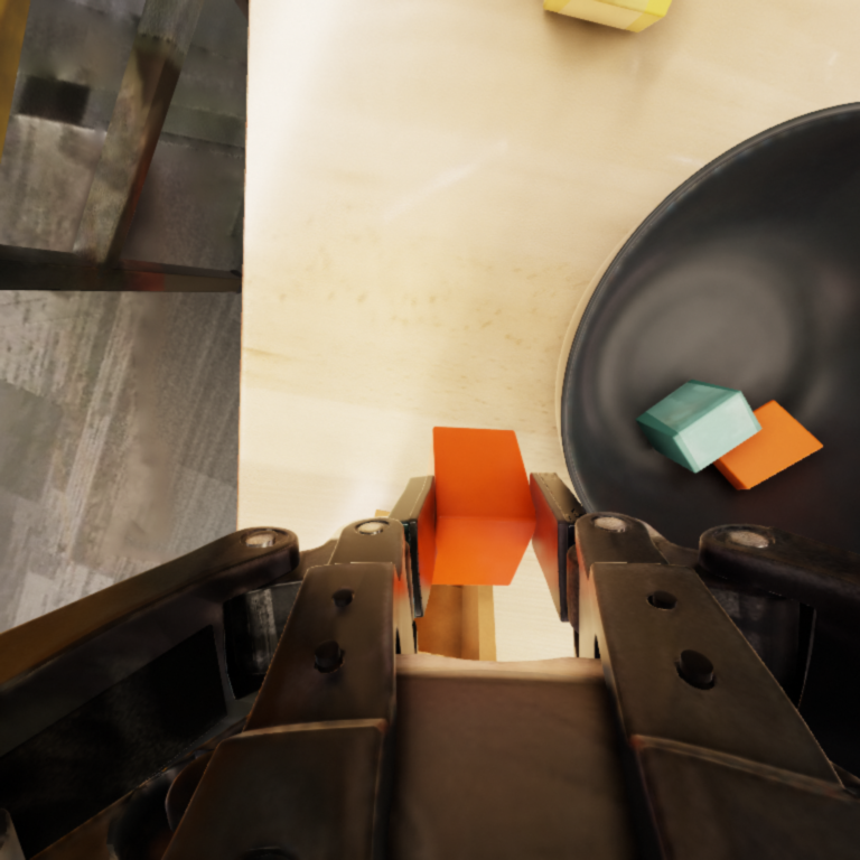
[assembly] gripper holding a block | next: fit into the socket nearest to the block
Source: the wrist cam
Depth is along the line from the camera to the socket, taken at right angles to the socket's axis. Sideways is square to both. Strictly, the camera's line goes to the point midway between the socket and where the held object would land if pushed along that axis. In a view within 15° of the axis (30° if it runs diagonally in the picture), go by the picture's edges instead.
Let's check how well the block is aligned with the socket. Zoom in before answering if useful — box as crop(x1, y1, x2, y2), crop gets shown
crop(280, 390, 600, 710)
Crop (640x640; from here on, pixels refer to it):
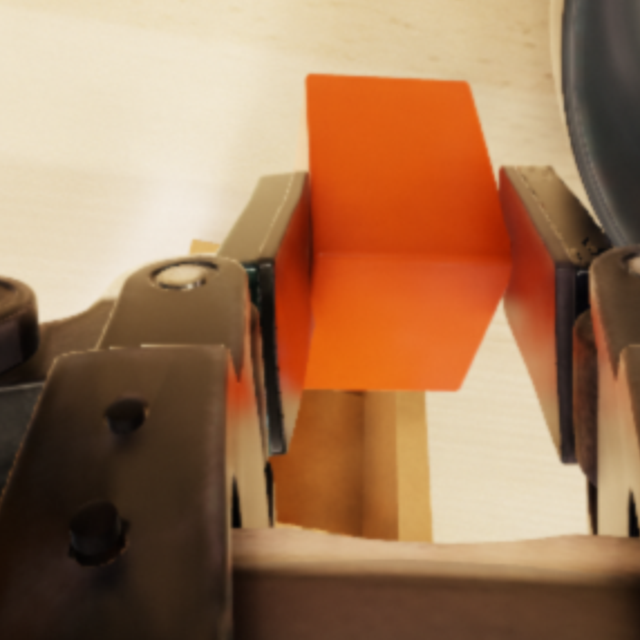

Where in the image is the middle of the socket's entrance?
(321, 420)

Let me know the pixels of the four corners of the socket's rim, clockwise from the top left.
(256, 316), (394, 344), (398, 544), (230, 514)

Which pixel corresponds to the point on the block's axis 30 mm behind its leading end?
(394, 183)

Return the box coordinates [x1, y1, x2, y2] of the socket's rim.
[230, 316, 398, 544]

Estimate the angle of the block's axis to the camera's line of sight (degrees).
34.3°

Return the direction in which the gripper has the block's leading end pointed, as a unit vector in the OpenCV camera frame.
[-0.08, 0.74, 0.67]

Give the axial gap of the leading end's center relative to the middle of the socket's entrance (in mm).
26.0 mm

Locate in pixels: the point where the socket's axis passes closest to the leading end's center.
(361, 346)

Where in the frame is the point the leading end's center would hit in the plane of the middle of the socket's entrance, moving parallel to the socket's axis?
(329, 369)

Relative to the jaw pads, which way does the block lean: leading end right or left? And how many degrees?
left, 10.6°

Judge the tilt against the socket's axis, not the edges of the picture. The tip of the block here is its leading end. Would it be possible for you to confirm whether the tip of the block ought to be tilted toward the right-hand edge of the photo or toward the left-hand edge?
It ought to be tilted toward the left-hand edge.

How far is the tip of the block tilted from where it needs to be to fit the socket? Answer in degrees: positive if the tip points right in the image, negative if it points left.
+7.1°

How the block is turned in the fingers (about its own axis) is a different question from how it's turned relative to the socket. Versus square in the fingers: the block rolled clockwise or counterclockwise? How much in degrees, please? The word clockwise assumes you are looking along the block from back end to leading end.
counterclockwise, 4.9°

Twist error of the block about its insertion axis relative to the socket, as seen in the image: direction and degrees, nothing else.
counterclockwise 6.0°

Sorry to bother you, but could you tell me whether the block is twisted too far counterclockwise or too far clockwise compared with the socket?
Counterclockwise

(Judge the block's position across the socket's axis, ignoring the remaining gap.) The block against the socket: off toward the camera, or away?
away

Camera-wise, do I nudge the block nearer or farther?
nearer

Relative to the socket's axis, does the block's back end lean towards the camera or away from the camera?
towards

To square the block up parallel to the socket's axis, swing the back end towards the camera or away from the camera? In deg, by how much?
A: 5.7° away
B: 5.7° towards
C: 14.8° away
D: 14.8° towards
A
